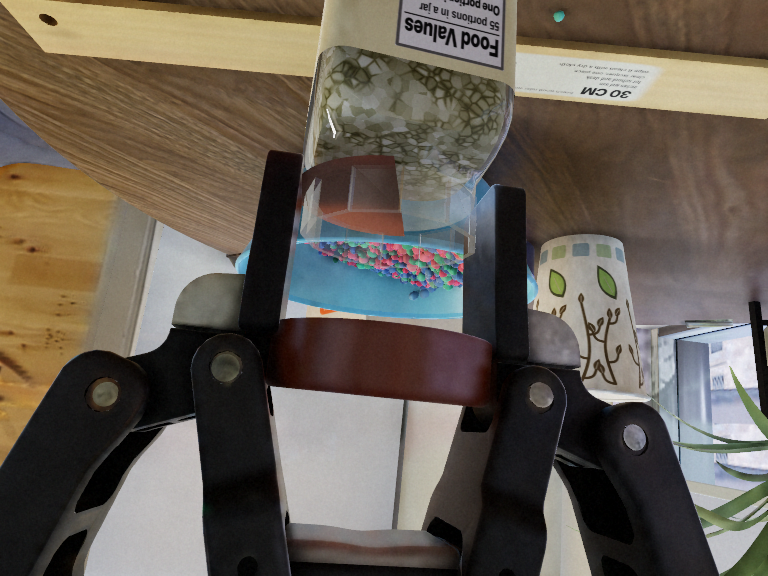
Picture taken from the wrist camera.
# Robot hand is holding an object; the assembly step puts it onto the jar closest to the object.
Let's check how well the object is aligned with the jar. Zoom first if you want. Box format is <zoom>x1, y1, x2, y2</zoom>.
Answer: <zoom>230, 140, 570, 480</zoom>
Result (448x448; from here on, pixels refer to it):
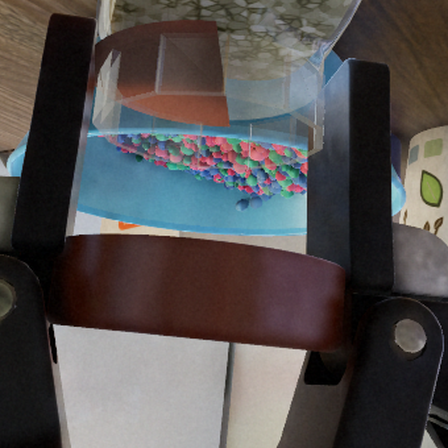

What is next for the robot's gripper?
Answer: Swing the object's tail end 2° towards the camera, pivoting on its leading end. Shift the object 3 mm away from the camera. Then slide it straight on.
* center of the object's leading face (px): [199, 258]
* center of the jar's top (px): [209, 136]
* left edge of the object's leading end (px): [56, 244]
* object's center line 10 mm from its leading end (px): [192, 323]
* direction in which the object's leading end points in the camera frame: [0.09, -0.97, 0.21]
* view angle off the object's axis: 83°
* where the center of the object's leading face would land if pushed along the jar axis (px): [210, 129]
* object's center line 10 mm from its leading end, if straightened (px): [193, 323]
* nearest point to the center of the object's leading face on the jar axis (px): [198, 261]
